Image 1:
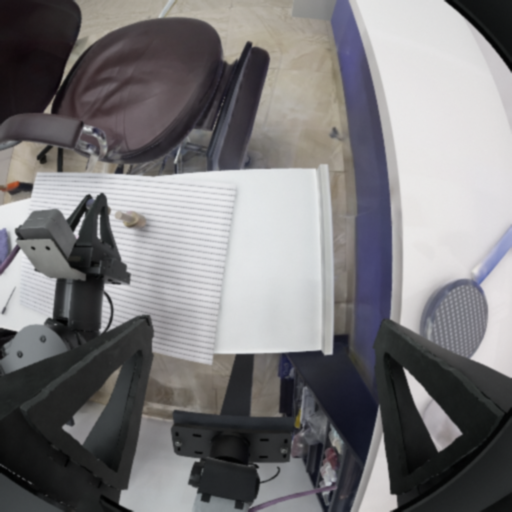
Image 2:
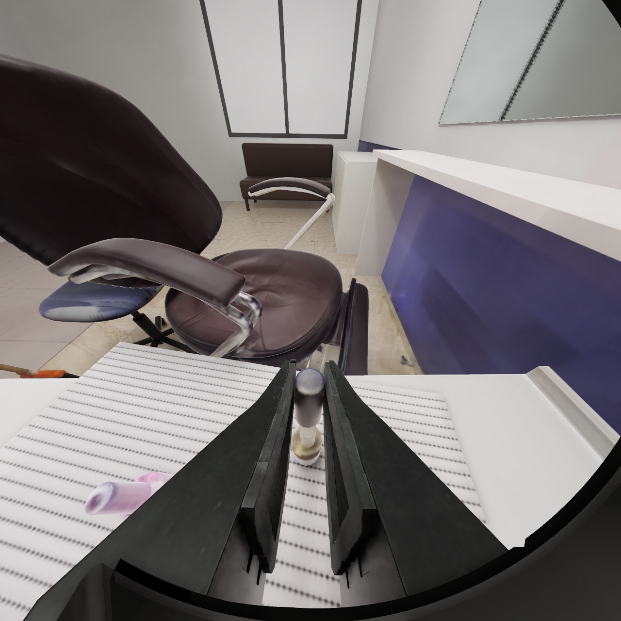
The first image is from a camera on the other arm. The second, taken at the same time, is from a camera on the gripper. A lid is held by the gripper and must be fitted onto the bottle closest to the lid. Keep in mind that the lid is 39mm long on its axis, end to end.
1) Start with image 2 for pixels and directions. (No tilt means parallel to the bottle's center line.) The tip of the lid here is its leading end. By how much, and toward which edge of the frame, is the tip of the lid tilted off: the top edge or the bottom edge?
4° toward the bottom edge
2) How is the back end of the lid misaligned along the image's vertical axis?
Tilted up
